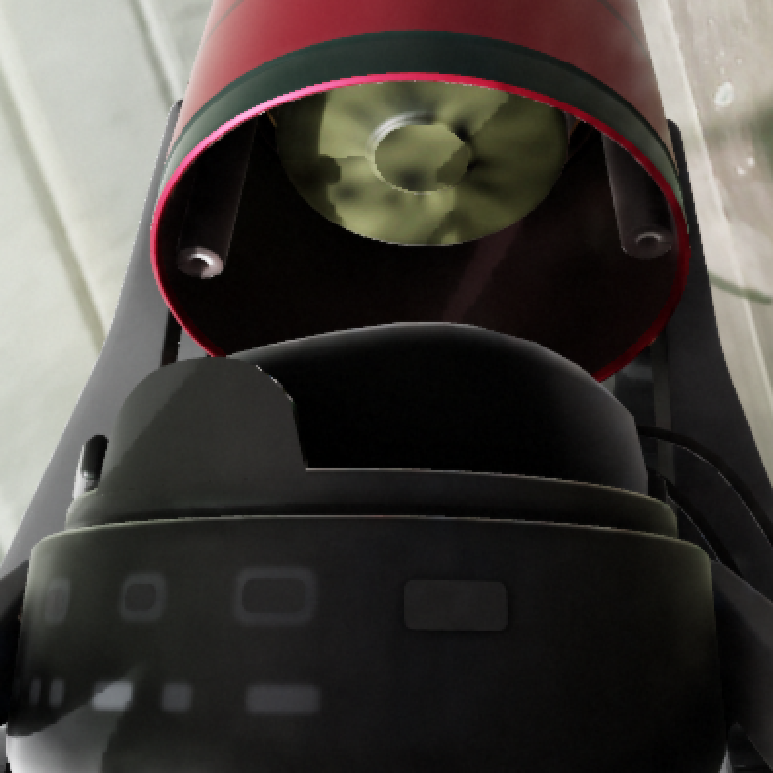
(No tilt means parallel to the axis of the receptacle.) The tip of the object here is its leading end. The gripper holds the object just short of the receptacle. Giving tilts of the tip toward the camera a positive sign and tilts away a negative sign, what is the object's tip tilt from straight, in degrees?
+20°

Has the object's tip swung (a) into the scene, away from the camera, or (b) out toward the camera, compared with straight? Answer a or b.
b

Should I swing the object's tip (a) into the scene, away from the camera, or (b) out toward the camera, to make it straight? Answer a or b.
a
